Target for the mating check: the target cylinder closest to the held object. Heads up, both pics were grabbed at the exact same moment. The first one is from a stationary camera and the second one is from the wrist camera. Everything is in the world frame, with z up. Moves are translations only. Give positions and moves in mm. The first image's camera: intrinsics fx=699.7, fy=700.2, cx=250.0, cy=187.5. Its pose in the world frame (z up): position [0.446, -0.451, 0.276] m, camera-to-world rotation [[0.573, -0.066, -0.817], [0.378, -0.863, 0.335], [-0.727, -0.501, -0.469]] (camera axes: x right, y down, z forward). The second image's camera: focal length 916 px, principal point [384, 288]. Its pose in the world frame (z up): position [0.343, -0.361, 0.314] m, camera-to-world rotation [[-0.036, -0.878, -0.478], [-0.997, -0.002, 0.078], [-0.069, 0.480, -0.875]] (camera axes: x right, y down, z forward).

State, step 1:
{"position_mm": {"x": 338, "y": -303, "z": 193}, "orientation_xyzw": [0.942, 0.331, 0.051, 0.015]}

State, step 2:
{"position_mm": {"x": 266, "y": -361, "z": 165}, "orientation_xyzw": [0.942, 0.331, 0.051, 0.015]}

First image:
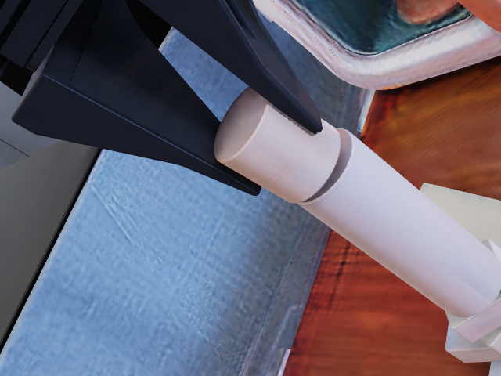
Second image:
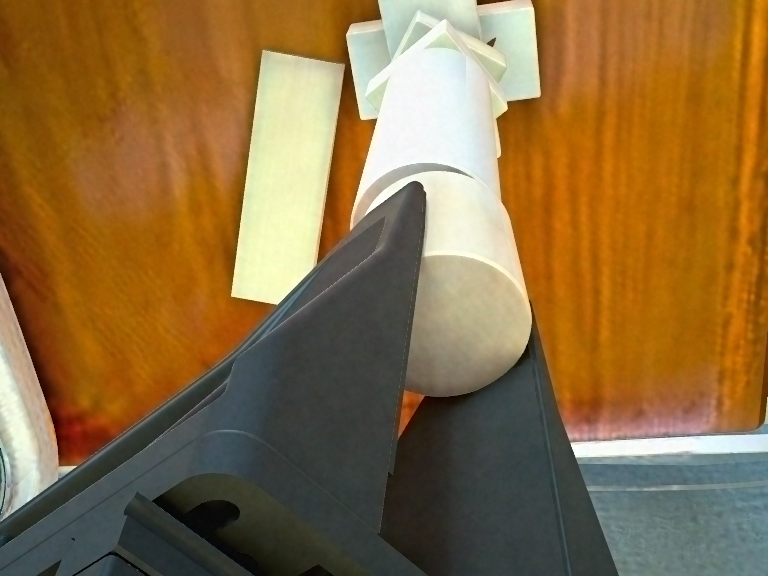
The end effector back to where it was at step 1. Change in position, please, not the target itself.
{"x": 72, "y": 58, "z": 28}
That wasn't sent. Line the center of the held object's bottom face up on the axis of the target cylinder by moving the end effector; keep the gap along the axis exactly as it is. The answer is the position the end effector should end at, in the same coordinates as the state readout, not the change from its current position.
{"x": 266, "y": -359, "z": 165}
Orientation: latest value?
[0.942, 0.331, 0.051, 0.015]
